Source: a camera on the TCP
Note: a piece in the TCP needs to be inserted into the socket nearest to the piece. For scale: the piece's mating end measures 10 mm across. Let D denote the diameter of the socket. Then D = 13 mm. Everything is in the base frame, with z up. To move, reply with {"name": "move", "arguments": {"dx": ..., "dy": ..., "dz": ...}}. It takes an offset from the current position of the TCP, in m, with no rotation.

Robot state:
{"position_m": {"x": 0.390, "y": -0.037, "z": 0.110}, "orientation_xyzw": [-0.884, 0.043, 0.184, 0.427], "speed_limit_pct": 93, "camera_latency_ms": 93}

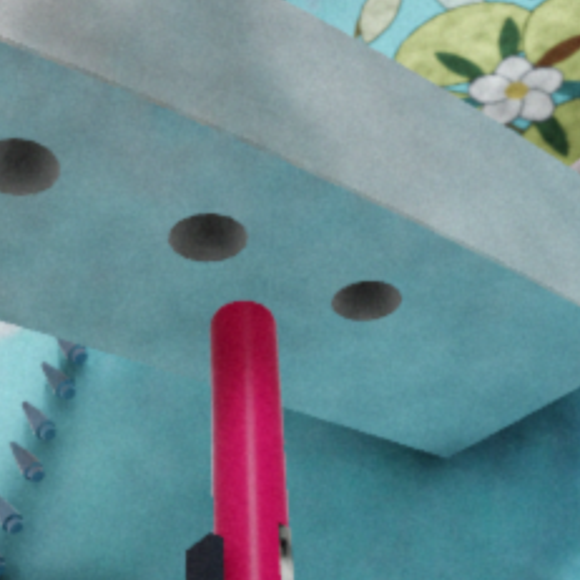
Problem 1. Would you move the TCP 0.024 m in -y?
{"name": "move", "arguments": {"dx": 0.000, "dy": -0.024, "dz": 0.000}}
